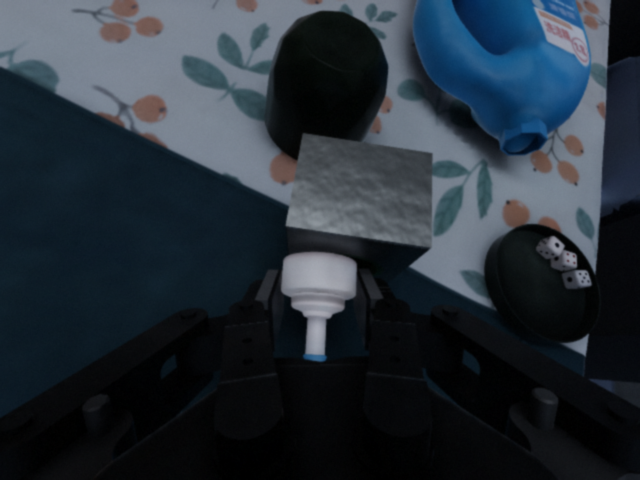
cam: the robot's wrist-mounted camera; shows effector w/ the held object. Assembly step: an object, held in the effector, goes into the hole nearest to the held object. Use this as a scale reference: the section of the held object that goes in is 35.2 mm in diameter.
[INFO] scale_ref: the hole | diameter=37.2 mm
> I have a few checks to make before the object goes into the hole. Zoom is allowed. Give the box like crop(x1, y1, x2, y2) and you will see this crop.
crop(210, 170, 420, 380)
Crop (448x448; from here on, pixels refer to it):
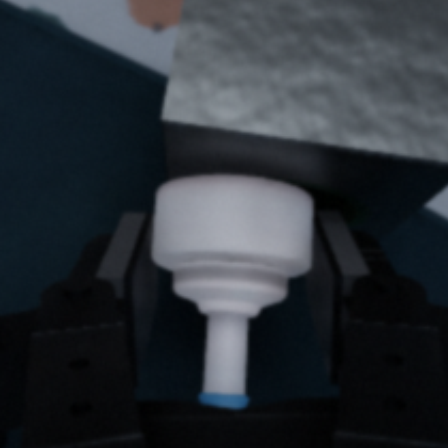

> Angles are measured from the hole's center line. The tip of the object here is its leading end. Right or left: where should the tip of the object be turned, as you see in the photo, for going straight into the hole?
right

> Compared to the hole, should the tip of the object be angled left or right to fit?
Right.

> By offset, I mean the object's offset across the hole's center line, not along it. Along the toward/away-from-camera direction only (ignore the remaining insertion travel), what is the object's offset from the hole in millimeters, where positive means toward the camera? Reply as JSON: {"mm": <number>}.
{"mm": 9}

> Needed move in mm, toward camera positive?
-9 mm

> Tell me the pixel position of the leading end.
(234, 198)

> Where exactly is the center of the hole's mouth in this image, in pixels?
(278, 206)

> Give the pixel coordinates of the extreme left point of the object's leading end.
(156, 194)

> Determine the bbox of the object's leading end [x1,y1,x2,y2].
[156, 173, 313, 217]

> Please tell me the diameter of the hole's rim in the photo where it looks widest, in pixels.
157

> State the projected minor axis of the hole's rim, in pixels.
44

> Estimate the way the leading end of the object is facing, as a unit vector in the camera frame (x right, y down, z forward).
[0.05, -0.94, 0.34]

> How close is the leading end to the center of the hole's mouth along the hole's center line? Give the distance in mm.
2 mm

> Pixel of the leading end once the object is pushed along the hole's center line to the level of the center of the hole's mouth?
(235, 189)

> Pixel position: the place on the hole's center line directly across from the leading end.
(278, 214)
